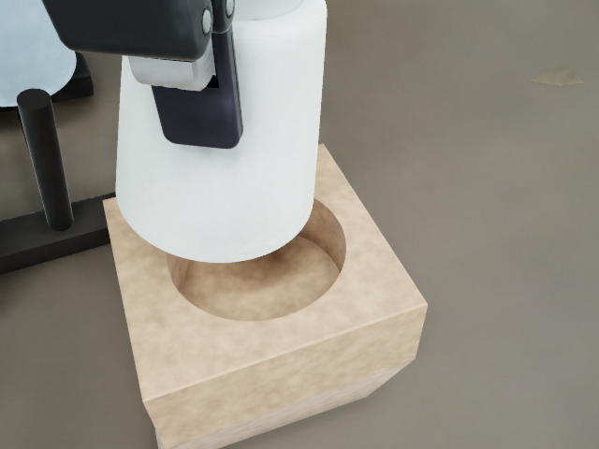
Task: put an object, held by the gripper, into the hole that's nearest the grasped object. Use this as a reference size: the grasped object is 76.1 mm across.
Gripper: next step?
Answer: Swing the object's rear end 10° left and 3° away from the camera, pivoting on its leading end. Shift the object 12.6 mm right and 1.5 mm away from the camera. Then slide it straight in.
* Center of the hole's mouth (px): (256, 245)
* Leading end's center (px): (217, 186)
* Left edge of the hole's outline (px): (166, 259)
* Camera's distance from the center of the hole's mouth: 25.7 cm
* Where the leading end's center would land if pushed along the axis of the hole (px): (228, 252)
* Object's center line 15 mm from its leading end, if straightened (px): (212, 157)
